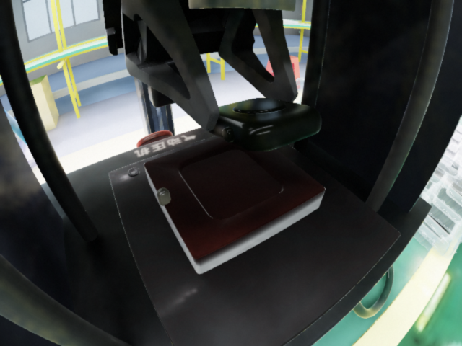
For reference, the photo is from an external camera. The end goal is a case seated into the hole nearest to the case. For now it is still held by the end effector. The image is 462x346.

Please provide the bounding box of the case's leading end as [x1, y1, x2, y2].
[201, 112, 328, 158]
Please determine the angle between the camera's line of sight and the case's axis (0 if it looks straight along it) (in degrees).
71
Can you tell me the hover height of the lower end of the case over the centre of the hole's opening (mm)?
34.9
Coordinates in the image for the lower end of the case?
[261, 129]
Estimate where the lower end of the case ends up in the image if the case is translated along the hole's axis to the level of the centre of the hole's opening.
[256, 187]
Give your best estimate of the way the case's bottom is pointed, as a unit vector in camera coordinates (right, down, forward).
[0.12, 0.87, 0.48]
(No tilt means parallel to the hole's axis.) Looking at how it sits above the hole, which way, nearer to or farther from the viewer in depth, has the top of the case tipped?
Away from the viewer
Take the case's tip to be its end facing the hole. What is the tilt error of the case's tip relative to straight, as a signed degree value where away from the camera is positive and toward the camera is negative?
-11°
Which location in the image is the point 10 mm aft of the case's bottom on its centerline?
[259, 107]
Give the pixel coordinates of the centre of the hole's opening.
[229, 175]
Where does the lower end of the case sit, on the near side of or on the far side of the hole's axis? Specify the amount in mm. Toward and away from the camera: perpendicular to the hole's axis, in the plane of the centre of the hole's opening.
9.1 mm to the near side
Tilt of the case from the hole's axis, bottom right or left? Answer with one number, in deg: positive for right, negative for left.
8
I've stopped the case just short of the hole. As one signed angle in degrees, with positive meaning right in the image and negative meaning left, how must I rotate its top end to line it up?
8°
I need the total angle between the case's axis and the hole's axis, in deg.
14
